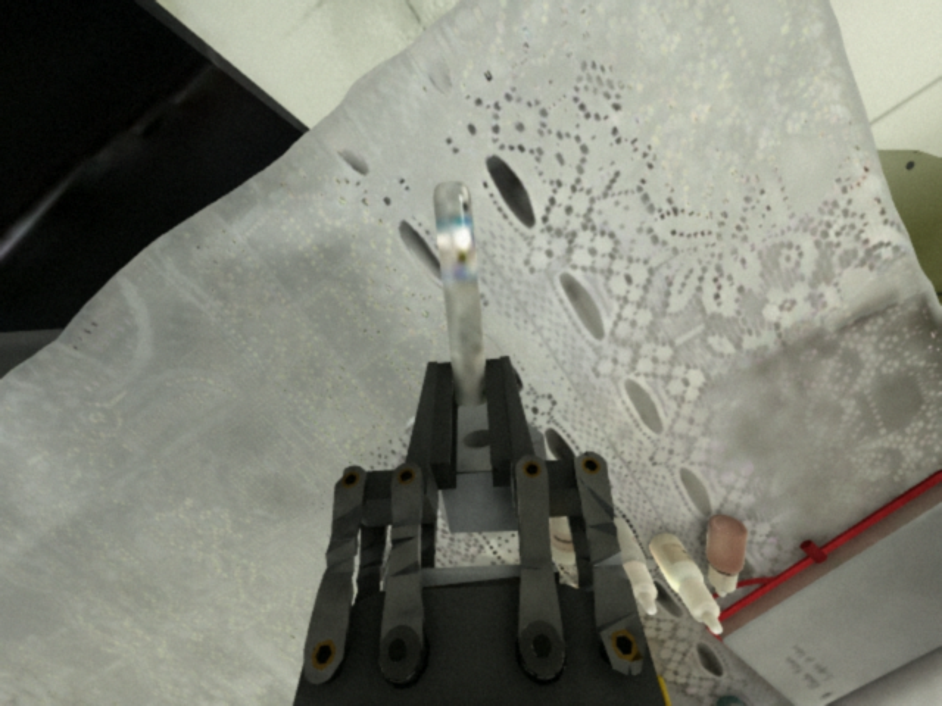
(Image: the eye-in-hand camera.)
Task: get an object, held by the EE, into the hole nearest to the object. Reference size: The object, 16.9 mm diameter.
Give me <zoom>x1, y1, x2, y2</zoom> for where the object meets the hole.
<zoom>350, 260, 570, 480</zoom>
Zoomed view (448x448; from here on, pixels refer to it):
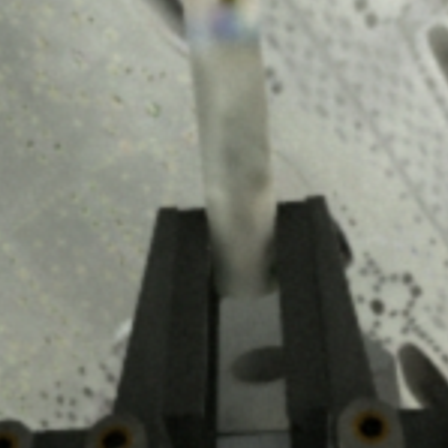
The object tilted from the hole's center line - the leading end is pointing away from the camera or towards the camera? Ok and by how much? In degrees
4.0 deg away
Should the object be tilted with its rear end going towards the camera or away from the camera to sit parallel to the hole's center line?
Away
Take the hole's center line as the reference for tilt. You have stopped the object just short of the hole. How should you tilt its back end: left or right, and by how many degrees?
Left, 4.1°
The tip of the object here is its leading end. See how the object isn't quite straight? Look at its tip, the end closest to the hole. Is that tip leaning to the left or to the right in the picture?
Left
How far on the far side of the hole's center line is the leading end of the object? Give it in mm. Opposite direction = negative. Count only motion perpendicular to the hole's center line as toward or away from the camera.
1.0
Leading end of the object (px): (248, 283)
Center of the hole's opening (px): (264, 364)
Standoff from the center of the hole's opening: 21.9 mm
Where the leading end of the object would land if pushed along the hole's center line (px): (263, 362)
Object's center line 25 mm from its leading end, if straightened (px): (231, 186)
